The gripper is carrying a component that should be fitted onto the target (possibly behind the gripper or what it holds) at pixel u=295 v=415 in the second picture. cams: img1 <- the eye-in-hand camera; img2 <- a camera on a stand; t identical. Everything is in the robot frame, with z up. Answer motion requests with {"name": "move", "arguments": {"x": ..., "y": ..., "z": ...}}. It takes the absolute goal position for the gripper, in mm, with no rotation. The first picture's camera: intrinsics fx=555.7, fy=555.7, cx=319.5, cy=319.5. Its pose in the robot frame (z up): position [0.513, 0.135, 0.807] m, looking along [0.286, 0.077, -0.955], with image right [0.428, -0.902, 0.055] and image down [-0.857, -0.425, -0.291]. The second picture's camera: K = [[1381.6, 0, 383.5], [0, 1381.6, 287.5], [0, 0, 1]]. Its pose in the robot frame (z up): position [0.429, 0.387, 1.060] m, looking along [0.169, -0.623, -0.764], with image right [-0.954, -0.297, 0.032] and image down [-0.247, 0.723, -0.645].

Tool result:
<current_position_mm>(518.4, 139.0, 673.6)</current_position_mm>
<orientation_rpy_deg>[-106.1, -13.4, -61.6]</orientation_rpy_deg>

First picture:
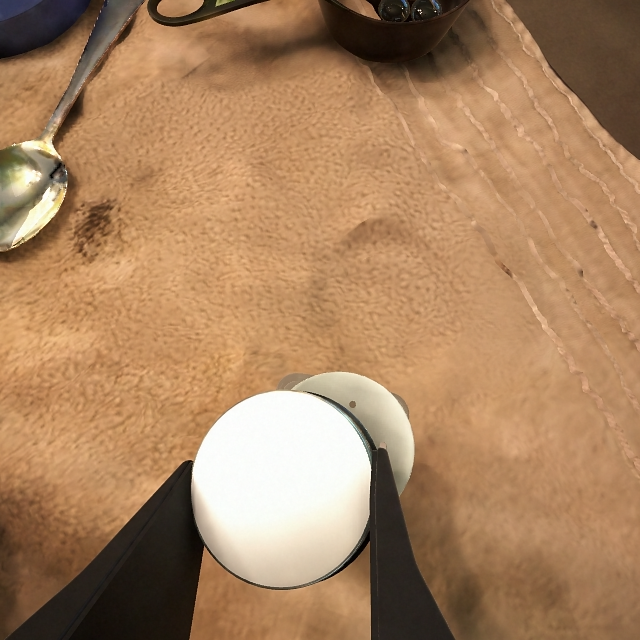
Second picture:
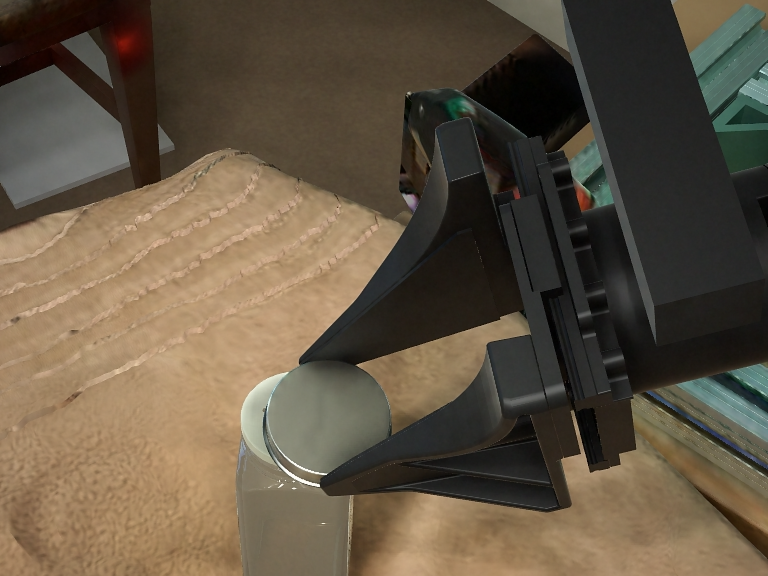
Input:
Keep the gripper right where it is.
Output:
{"name": "move", "arguments": {"x": 518.4, "y": 139.0, "z": 673.6}}

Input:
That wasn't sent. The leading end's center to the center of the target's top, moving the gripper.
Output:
{"name": "move", "arguments": {"x": 532.5, "y": 131.8, "z": 664.7}}
